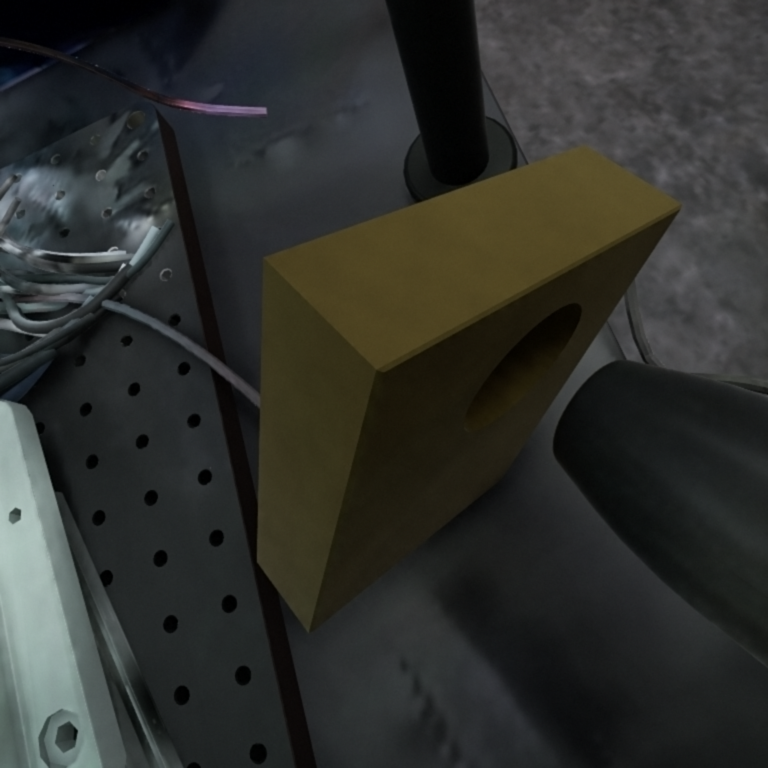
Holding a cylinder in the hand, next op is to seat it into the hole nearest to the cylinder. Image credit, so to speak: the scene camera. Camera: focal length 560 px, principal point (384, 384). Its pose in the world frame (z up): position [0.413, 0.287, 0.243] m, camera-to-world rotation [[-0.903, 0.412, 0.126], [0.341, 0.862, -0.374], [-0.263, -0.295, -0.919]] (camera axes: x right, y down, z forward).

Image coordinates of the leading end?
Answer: (587, 408)
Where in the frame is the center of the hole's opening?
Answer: (523, 370)
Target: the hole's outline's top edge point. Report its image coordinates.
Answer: (581, 306)
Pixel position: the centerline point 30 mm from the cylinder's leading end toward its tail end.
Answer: (728, 497)
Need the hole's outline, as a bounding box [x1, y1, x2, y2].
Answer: [463, 303, 581, 431]
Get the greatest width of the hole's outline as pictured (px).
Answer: 169 px
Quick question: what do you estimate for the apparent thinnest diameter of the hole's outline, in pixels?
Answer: 41 px
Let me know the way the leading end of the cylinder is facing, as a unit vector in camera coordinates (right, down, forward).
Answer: [-0.62, -0.50, 0.61]
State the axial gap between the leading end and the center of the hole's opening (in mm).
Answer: 16.6 mm
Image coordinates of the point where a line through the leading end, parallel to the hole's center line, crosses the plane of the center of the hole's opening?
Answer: (528, 359)
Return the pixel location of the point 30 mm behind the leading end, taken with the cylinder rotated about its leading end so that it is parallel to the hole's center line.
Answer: (713, 514)
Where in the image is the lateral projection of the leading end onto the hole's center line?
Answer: (580, 419)
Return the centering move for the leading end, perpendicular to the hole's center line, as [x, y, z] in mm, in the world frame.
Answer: [1.7, 0.7, -4.2]
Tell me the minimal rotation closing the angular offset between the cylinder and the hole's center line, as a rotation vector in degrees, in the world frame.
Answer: [-13, -5, -4]
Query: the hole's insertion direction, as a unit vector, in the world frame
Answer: [0.37, -0.93, 0.00]
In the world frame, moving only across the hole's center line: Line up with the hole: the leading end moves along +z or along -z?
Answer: -z
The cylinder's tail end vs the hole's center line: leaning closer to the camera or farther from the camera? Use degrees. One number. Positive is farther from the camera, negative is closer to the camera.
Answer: -13
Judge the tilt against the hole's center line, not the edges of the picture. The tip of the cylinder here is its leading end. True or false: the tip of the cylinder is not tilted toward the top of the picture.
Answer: True
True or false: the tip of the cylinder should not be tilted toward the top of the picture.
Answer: False
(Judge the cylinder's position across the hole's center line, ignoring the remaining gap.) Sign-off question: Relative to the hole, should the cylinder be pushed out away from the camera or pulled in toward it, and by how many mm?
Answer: Out away from the camera, 3.7 mm
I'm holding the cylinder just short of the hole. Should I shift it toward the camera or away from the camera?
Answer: I should shift it away from the camera.
